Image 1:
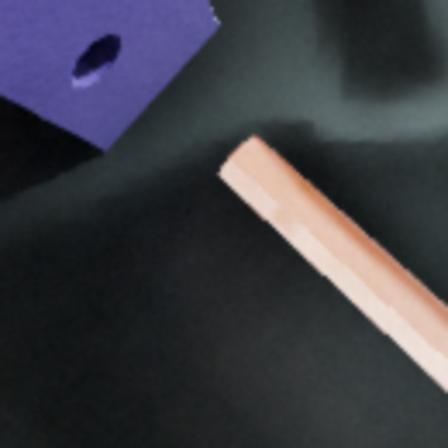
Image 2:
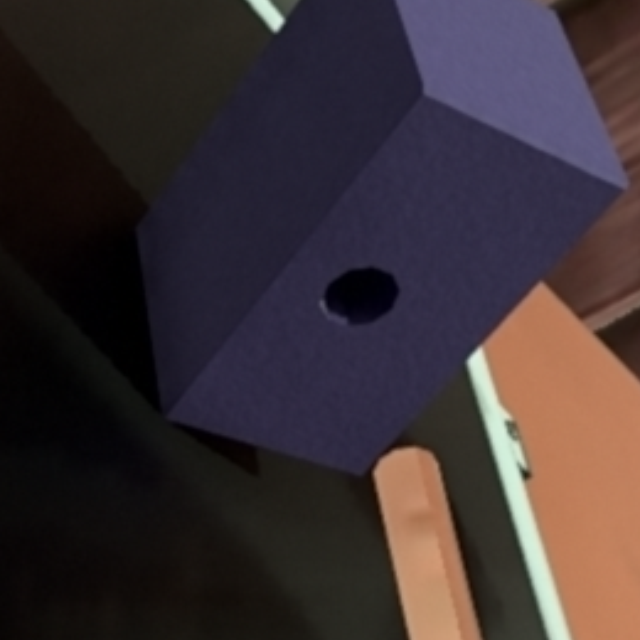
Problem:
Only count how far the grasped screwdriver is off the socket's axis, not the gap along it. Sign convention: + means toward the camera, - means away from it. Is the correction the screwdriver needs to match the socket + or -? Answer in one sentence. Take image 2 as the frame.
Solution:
The correction is +.

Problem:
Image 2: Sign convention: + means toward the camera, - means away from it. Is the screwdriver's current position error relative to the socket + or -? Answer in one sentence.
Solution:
The error is -.
